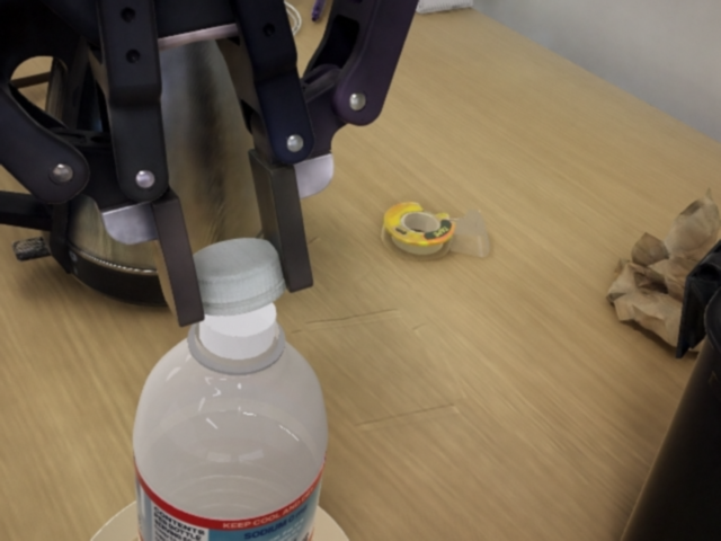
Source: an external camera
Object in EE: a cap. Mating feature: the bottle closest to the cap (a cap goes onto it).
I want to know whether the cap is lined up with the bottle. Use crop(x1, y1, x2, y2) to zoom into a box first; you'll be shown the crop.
crop(190, 210, 330, 350)
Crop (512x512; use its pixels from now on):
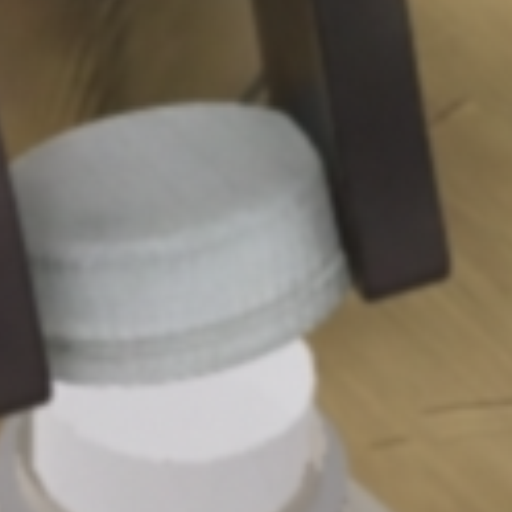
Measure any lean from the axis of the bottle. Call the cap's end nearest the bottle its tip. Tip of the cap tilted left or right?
Right
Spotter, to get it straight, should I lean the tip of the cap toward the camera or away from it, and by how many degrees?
Away from the camera, 13°
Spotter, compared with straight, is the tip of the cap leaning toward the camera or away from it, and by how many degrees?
Toward the camera, 13°
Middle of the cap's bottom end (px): (177, 300)
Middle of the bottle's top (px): (175, 367)
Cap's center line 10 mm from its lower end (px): (152, 187)
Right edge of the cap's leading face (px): (355, 271)
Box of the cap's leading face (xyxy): [0, 220, 355, 389]
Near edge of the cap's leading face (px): (163, 385)
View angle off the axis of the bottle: 49°
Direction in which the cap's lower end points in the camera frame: [0.13, 0.89, 0.43]
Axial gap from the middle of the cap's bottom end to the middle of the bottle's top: 0.0070 m
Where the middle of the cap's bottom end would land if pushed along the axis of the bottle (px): (174, 367)
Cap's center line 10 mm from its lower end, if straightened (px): (182, 200)
